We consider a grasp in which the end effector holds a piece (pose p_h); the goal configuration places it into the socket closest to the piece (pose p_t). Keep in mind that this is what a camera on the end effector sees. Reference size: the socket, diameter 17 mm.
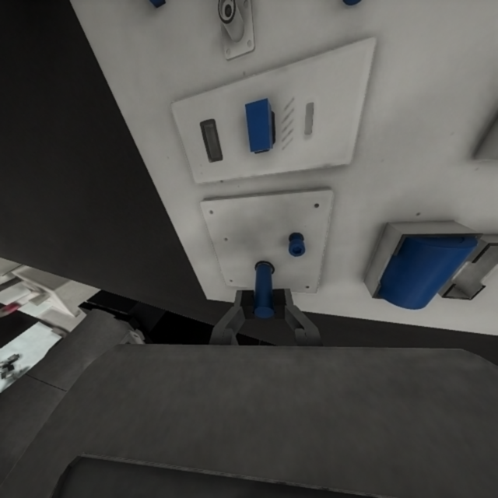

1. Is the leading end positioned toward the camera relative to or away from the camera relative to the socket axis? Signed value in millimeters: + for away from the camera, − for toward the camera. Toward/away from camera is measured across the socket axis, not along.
-3
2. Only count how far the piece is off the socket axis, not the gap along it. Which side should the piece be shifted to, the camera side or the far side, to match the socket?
The far side, 3 mm.
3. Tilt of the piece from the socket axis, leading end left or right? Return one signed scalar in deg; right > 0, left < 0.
-9
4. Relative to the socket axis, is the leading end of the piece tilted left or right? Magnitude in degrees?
Left, 9°
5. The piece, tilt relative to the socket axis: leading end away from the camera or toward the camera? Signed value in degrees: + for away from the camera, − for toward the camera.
+2
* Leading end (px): (263, 269)
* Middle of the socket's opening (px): (264, 268)
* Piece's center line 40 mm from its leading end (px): (263, 301)
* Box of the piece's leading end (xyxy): [256, 263, 271, 274]
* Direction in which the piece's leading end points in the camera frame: [0.08, -0.55, 0.83]
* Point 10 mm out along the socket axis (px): (263, 275)
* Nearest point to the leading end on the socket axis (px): (264, 271)
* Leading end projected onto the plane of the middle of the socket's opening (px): (264, 266)
